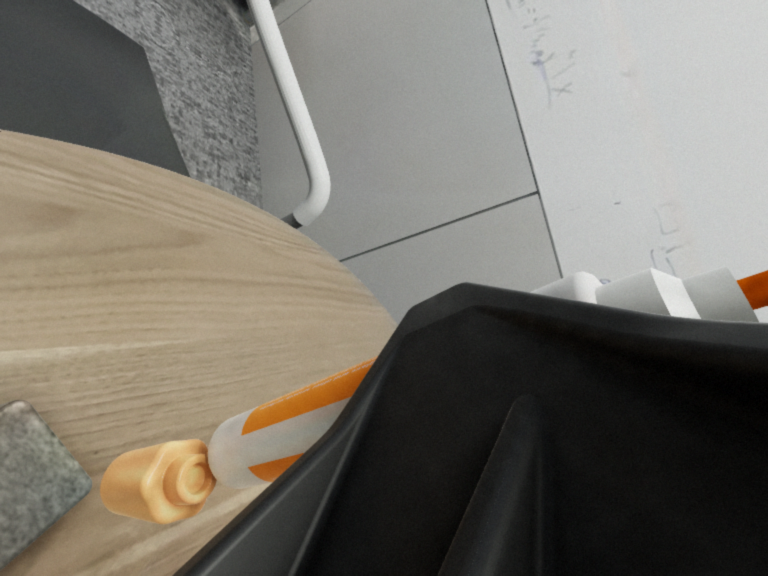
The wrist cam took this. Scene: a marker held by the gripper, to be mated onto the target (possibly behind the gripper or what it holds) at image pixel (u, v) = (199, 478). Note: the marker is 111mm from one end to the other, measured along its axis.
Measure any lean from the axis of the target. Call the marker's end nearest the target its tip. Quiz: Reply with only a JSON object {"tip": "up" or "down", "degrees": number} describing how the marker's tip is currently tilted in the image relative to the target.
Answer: {"tip": "down", "degrees": 5}
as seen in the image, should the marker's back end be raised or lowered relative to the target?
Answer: it should be lowered.
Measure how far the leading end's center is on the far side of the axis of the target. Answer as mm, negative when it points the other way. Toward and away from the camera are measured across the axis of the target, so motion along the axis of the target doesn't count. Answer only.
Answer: 8.8
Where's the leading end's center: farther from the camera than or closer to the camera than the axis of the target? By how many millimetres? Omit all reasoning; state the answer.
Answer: 8.8 mm farther
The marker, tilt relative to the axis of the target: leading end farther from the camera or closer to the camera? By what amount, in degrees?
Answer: 12° farther
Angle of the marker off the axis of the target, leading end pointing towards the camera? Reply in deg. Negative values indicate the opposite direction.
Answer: -12
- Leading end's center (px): (241, 450)
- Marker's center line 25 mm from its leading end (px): (297, 433)
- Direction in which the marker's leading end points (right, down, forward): [-0.71, 0.39, 0.58]
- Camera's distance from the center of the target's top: 11.3 cm
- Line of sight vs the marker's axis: 28°
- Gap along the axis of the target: 3.5 mm
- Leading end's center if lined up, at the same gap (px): (208, 478)
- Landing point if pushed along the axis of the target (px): (232, 451)
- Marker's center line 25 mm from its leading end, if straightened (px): (316, 444)
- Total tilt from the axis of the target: 14°
